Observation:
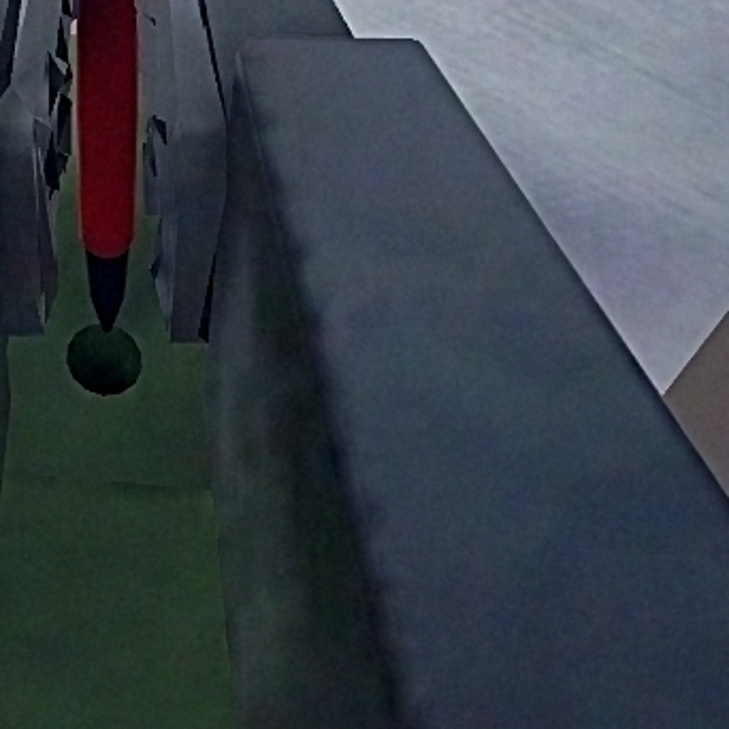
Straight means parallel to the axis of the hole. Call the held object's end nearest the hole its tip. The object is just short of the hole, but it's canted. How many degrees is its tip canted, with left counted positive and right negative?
-4°
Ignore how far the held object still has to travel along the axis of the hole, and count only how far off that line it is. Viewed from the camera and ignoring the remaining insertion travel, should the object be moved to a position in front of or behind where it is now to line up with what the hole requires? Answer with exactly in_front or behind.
in_front
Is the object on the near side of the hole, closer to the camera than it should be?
No
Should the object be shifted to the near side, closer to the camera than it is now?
Yes
